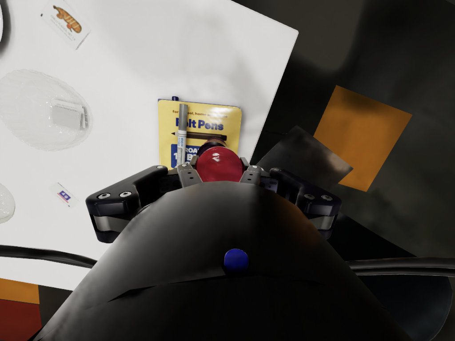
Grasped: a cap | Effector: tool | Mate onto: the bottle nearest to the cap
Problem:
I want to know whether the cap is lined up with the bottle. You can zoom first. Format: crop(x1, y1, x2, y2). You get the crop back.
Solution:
crop(170, 110, 270, 210)
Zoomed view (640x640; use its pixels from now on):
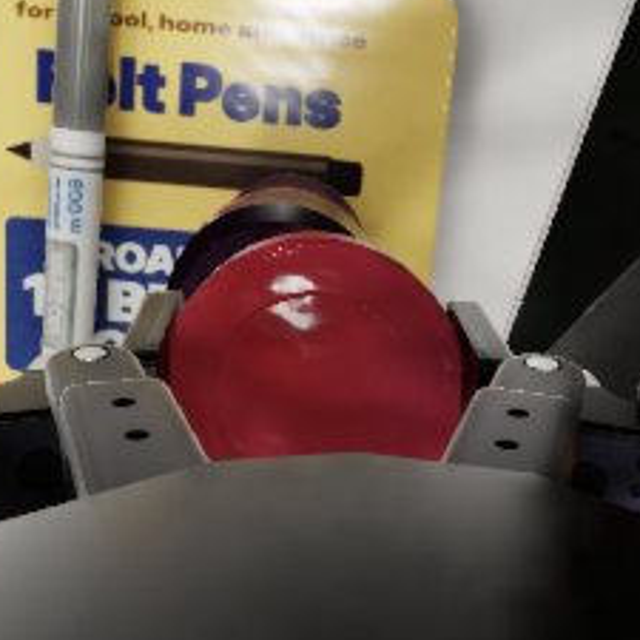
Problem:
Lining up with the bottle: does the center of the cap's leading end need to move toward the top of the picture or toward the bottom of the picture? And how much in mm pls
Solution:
0.6 mm up
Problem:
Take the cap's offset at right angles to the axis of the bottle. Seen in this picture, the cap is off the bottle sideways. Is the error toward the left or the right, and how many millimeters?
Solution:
Toward the right, 8.8 mm
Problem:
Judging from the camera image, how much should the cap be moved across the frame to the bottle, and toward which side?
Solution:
8.8 mm toward the left
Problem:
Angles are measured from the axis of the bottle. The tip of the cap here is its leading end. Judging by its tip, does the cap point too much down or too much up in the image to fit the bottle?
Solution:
down
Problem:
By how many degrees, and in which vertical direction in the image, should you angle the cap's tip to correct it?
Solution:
5.1° up
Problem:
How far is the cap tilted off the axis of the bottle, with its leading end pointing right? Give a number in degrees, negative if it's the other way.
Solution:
-0.9
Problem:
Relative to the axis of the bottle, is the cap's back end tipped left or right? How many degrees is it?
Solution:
0.9° right
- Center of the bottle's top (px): (273, 327)
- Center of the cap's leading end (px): (313, 370)
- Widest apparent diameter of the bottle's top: 202 px
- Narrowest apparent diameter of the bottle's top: 193 px
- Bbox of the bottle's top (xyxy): [173, 227, 371, 421]
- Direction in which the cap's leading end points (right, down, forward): [-0.06, -0.20, 0.98]
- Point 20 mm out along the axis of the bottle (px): (268, 350)
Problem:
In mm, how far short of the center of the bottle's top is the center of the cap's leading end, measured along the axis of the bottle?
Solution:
Can't tell exactly when looking along the axis: about 18 to 40 mm. A look from the side would settle it.
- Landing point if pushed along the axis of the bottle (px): (315, 329)
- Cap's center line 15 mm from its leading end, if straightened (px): (313, 394)
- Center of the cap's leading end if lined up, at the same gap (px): (264, 367)
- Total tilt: 5.2°
